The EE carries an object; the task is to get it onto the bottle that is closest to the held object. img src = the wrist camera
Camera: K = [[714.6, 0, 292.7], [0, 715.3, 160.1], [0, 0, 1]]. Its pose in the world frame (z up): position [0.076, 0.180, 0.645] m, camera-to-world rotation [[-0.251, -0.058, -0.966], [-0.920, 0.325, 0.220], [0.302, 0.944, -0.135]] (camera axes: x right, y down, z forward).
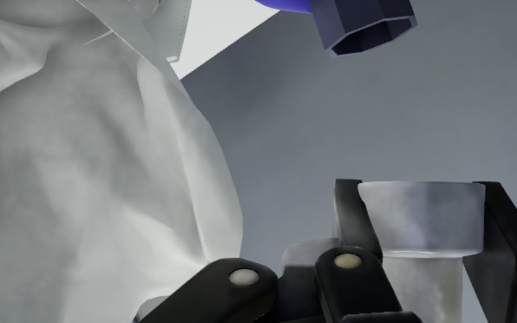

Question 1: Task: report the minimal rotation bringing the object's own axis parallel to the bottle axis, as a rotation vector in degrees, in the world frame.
[19, -1, 0]
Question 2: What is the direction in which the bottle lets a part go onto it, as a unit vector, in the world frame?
[0.00, 0.00, -1.00]
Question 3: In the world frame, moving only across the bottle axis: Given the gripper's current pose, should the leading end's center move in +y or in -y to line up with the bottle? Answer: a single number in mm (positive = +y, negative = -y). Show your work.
Move right ≈ 0.4 mm, along [-0.06, -1.00, 0.00]
Move away from the camera ≈ -2.7 mm, along [-1.00, 0.06, 0.00]
y: 0.4 × -1.0 + -2.7 × 0.06 = -0.6 mm
=> -0.6
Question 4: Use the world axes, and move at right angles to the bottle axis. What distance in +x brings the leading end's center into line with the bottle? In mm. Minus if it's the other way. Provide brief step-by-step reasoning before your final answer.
Move right ≈ 0.4 mm, along [-0.06, -1.00, 0.00]
Move away from the camera ≈ -2.7 mm, along [-1.00, 0.06, 0.00]
x: 0.4 × -0.06 + -2.7 × -1.0 = 2.7 mm
=> +2.7
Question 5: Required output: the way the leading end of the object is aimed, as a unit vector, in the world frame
[-0.02, -0.32, -0.95]
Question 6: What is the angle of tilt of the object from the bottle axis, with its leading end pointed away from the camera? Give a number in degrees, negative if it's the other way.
0
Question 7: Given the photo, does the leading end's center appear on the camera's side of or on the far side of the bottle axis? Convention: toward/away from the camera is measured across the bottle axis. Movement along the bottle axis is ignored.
far side
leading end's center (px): x=420, y=184
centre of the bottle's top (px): x=372, y=37
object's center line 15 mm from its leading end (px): x=420, y=250
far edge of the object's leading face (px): x=421, y=187
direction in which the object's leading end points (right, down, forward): [0.02, -1.00, 0.08]
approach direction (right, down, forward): [-0.30, -0.94, 0.14]
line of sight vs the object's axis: 87°
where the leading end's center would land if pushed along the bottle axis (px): x=371, y=40
